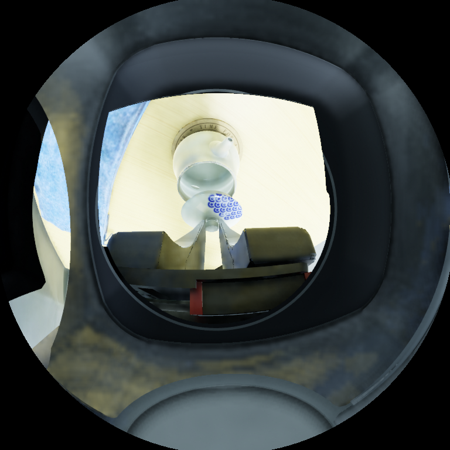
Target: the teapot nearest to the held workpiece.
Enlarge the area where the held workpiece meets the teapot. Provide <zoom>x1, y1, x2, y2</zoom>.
<zoom>140, 140, 260, 260</zoom>
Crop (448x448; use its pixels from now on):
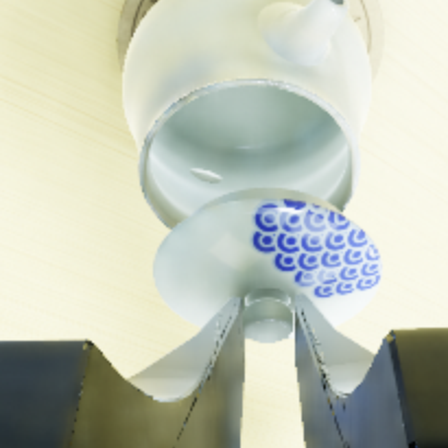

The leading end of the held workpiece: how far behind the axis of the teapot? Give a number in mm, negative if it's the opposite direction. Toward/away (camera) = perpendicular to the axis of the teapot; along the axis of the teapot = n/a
18

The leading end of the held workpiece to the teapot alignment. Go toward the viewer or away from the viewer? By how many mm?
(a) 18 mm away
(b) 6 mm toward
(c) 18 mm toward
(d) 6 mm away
c

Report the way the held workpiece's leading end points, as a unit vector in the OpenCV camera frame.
[-0.05, -0.84, 0.54]

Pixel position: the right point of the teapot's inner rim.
(354, 172)

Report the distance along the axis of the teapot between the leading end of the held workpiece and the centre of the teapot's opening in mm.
11 mm

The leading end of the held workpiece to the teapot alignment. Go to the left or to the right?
left

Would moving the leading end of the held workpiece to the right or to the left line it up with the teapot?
left

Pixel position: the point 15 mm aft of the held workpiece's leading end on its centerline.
(267, 291)

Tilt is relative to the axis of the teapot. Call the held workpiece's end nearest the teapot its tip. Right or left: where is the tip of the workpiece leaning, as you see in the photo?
right

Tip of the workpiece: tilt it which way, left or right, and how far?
3° to the left

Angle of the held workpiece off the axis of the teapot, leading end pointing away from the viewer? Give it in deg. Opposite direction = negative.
-5

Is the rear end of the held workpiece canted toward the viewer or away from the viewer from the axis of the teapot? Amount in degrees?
5° away

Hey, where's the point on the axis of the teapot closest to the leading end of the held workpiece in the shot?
(250, 201)

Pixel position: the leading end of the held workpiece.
(267, 248)

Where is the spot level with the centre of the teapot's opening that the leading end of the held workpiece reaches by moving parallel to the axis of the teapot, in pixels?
(265, 223)

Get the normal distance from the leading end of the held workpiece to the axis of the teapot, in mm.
18
